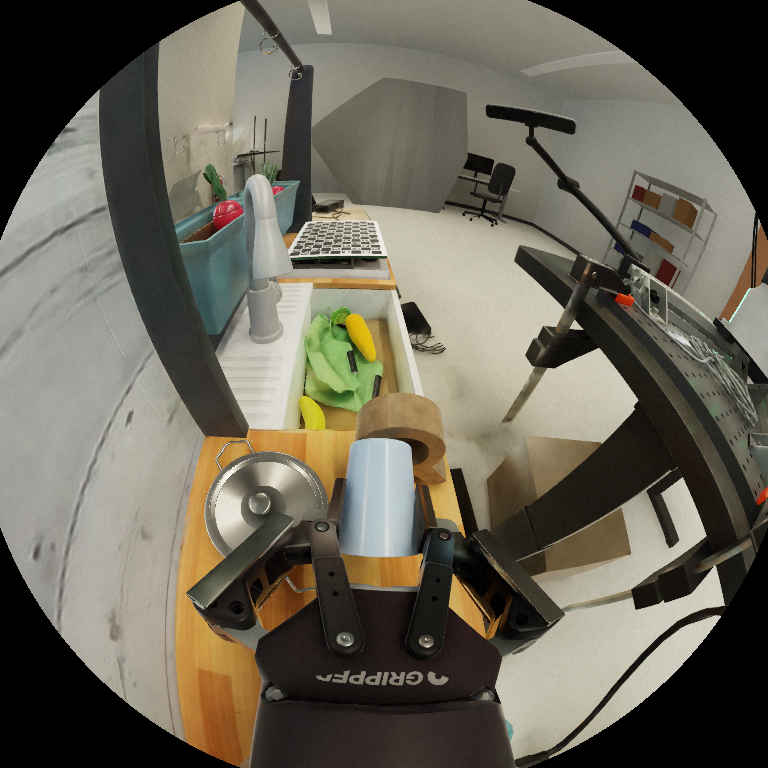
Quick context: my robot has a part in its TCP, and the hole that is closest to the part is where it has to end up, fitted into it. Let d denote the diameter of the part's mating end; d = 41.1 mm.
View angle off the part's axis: 74 degrees
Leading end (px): (380, 446)
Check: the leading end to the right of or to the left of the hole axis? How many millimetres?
13.0 mm left
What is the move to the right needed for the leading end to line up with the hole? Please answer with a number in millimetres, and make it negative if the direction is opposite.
13.0
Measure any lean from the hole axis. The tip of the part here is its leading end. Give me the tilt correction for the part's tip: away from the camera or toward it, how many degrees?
Away from the camera, 15°
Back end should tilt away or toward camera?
toward
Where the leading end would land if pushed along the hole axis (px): (381, 431)
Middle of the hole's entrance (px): (400, 453)
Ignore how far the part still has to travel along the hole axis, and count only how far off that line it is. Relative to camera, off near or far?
Near
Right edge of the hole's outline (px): (429, 453)
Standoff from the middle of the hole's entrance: 11.4 mm
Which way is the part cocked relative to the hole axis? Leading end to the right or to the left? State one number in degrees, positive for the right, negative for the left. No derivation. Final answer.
1
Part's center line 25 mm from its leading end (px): (379, 486)
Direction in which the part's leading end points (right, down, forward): [0.02, -0.87, 0.49]
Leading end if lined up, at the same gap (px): (400, 467)
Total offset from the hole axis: 31.3 mm
